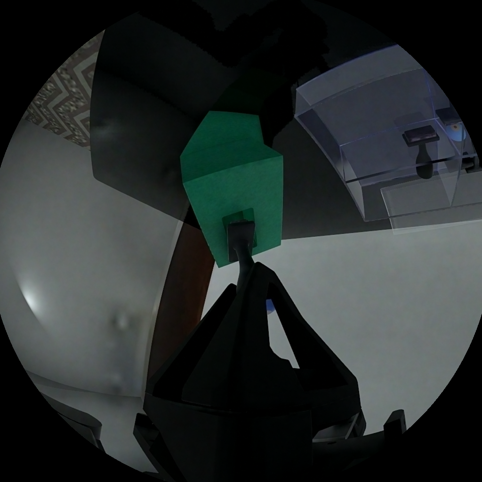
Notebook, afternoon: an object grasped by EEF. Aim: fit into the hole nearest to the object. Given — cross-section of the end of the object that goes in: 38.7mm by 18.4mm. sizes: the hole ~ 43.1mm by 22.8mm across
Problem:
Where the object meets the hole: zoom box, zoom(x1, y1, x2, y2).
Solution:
zoom(180, 170, 300, 290)
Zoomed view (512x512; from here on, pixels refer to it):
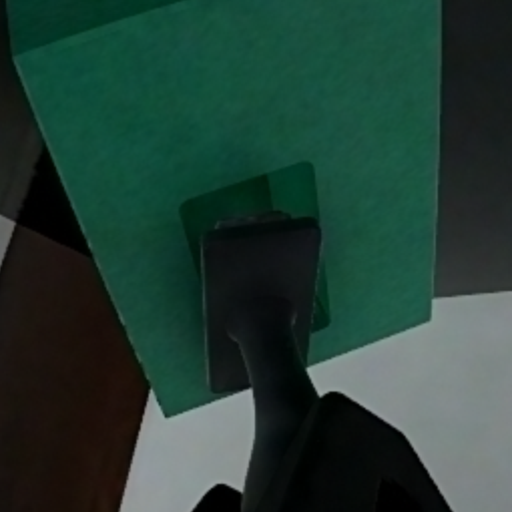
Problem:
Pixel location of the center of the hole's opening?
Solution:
(264, 272)
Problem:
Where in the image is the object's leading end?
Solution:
(250, 284)
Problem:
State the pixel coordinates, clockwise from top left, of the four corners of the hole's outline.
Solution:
(176, 203), (312, 158), (331, 326), (224, 364)
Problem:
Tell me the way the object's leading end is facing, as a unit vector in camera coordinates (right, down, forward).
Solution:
[-0.23, -0.73, 0.65]
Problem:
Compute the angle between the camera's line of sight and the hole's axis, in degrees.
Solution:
48
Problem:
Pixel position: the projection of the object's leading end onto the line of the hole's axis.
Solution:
(268, 281)
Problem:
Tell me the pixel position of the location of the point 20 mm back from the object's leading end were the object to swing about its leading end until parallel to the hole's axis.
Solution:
(290, 370)
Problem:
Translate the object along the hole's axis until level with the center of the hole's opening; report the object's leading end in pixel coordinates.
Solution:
(246, 275)
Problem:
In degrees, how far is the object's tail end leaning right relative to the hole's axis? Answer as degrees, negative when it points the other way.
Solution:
-6
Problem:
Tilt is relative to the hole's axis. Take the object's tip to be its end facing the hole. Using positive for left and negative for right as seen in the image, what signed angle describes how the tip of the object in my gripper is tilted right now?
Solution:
-6°
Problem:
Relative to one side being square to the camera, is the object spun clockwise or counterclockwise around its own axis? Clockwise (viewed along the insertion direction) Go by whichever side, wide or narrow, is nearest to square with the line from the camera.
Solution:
clockwise
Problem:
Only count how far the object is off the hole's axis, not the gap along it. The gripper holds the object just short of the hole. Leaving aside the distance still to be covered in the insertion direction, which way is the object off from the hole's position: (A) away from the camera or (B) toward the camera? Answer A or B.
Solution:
B
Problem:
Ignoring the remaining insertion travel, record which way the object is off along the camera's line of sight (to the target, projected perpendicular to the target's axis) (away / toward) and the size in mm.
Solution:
Toward, 1.2 mm
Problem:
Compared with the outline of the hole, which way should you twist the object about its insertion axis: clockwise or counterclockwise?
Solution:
Twist it counterclockwise.
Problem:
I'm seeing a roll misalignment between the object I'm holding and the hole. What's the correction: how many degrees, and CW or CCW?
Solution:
9° CCW
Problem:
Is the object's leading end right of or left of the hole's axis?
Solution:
left
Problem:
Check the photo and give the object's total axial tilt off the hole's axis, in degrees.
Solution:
6
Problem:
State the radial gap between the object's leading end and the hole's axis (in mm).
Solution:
3.3
